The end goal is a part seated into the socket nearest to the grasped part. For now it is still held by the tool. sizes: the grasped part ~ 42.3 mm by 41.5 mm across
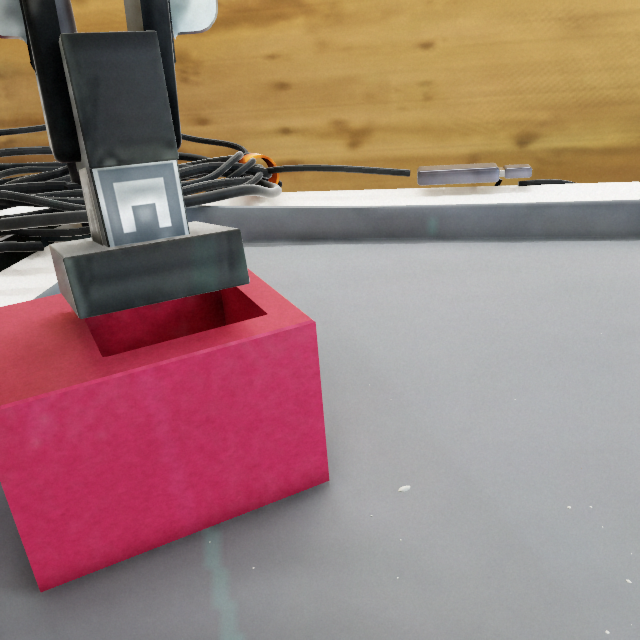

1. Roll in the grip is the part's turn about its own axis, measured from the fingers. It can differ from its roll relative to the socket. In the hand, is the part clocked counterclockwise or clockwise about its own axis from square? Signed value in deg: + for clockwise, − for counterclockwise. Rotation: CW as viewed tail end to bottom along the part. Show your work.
Across its bottom, its midline runs from (66, 306) to (225, 274)
Square in the fingers, that would run from (66, 305) to (226, 275)
So it's rolled about 1° counterclockwise
=> -1
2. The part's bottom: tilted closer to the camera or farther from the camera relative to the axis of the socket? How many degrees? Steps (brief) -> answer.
If it were straight, the part would be seen about 70° from end-on
It's seen about 80° from end-on
Its tail end leans 80 - 70 = 10° farther from the camera, so its bottom points closer to the camera
=> Closer, 10°
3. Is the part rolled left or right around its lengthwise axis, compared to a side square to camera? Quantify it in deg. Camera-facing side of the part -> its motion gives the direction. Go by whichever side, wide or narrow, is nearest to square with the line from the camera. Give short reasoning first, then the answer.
Across its bottom, its midline runs from (66, 306) to (225, 274)
Square to the camera, that would run from (66, 303) to (228, 276)
So it's rolled about 9° right
=> Right, 9°
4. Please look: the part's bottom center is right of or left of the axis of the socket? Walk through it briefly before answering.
Bottom at (149, 289), socket at (166, 307)
Gap along the axis ≈ 7.4 mm
Pushed straight in, it lands at (155, 315)
Its miss has a component of 13.1 px left
Scale that way ≈ 3.78 px/mm
Offset = 13.1 / 3.78 = 3.5 mm
=> Left
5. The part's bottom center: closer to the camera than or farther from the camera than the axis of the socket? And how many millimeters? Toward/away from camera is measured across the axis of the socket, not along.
Closer, 3.8 mm
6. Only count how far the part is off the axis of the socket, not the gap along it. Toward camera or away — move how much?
3.8 mm away from the camera.
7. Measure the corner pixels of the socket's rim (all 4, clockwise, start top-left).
(76, 301), (218, 269), (268, 314), (98, 359)
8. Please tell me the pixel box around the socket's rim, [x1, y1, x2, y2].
[76, 269, 268, 359]
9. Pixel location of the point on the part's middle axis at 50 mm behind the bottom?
(111, 90)
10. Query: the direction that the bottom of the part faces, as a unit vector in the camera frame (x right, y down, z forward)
[0.12, 0.96, 0.26]
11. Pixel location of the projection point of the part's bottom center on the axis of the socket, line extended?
(162, 282)
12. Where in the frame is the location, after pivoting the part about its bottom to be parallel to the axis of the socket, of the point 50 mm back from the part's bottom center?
(108, 89)
